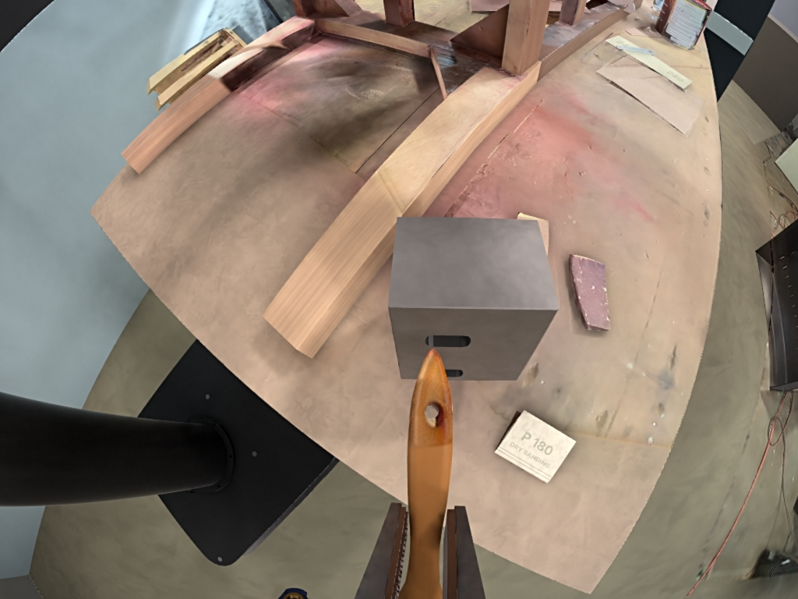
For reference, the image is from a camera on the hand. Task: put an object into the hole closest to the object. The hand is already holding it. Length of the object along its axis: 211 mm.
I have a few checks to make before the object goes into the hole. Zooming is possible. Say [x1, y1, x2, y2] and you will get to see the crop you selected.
[340, 270, 550, 480]
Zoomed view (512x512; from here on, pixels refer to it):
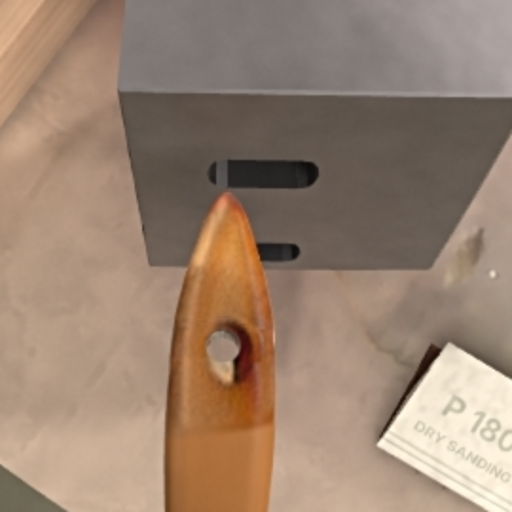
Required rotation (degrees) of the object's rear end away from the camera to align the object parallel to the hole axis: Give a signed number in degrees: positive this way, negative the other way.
-5
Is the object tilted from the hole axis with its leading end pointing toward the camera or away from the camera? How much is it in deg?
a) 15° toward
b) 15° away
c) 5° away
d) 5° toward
d
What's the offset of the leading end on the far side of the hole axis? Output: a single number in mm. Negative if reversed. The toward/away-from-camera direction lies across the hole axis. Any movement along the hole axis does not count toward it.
-6.6
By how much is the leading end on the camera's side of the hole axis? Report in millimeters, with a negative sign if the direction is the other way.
6.6
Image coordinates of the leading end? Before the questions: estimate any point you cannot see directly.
x=226, y=194
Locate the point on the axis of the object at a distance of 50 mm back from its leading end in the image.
x=219, y=443
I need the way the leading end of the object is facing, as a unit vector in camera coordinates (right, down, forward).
[0.06, -0.87, 0.49]
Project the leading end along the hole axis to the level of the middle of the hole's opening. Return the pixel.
x=227, y=159
